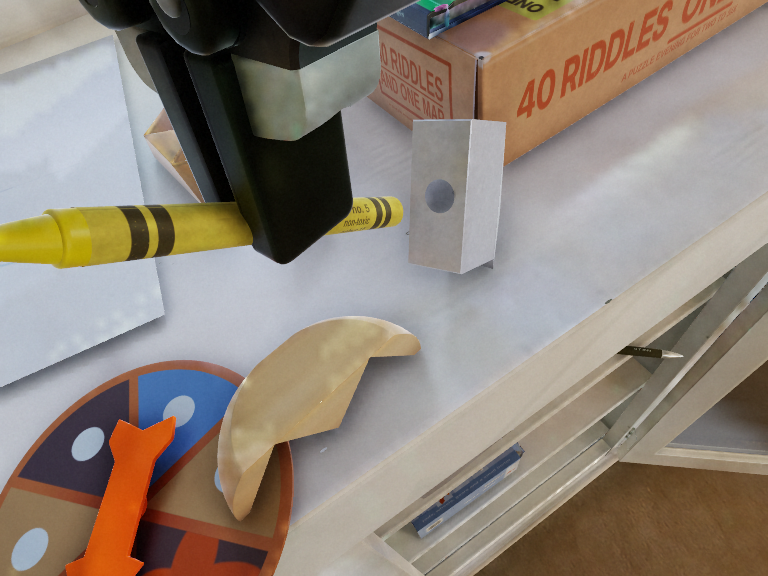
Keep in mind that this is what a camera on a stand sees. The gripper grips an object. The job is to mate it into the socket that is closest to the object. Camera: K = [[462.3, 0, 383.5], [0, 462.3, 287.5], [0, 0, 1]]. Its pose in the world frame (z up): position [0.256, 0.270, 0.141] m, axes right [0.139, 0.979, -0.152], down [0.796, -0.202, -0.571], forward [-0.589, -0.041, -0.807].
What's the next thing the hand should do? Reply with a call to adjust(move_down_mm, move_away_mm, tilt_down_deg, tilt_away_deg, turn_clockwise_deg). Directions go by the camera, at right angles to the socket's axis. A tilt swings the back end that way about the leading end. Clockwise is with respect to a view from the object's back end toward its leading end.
adjust(-1.7, -1.1, 4, 2, 0)

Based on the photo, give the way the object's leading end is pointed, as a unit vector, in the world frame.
[-0.54, 0.56, -0.63]

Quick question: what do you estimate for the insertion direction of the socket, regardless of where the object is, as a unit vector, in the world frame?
[-0.57, 0.59, -0.57]

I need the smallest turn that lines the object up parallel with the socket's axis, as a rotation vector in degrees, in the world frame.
[3, 3, 0]
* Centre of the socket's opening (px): [439, 196]
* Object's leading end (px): [391, 211]
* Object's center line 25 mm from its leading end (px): [331, 216]
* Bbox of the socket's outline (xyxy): [425, 179, 454, 213]
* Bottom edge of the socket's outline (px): [442, 213]
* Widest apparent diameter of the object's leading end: 30 px
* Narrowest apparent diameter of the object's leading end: 25 px
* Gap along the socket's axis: 24.9 mm
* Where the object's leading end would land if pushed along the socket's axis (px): [437, 202]
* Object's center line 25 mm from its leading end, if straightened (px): [329, 224]
